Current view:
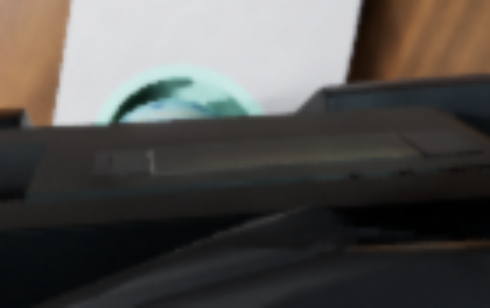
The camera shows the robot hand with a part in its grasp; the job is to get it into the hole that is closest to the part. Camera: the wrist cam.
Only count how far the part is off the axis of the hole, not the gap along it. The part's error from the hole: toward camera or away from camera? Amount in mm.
Away from camera, 2.2 mm.
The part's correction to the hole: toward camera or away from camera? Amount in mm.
Toward camera, 2.2 mm.
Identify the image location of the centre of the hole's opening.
x=181, y=156
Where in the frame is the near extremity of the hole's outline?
x=198, y=79
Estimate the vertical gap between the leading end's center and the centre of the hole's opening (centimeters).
0.41 cm
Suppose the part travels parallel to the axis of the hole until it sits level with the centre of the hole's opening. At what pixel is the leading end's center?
x=175, y=164
